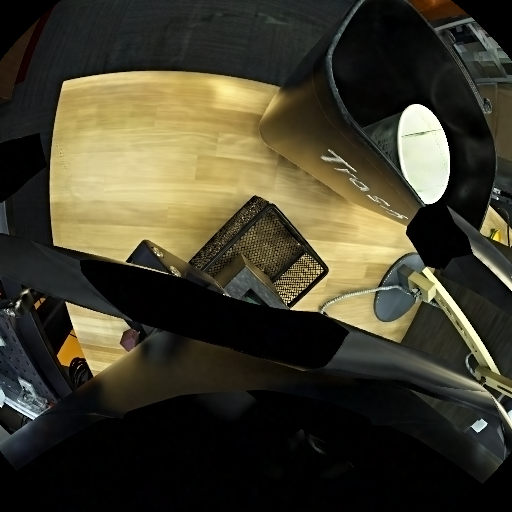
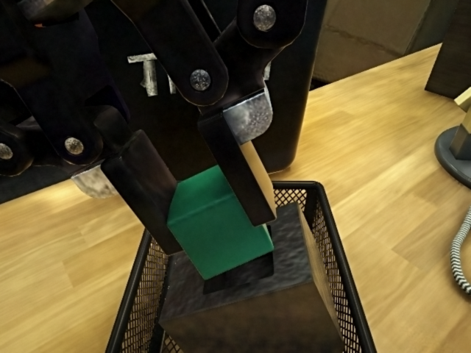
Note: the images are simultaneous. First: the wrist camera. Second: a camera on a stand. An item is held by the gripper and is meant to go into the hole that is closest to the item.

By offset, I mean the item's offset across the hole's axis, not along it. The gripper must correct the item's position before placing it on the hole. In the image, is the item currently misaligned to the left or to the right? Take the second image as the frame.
To the right
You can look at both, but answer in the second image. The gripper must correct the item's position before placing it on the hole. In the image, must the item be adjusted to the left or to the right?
To the left
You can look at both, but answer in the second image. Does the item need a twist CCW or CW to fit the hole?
It needs a 10° twist CW.
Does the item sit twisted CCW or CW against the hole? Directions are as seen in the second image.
It sits twisted 10° CCW.
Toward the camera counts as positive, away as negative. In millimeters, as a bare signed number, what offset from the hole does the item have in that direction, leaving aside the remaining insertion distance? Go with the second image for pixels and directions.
3.5
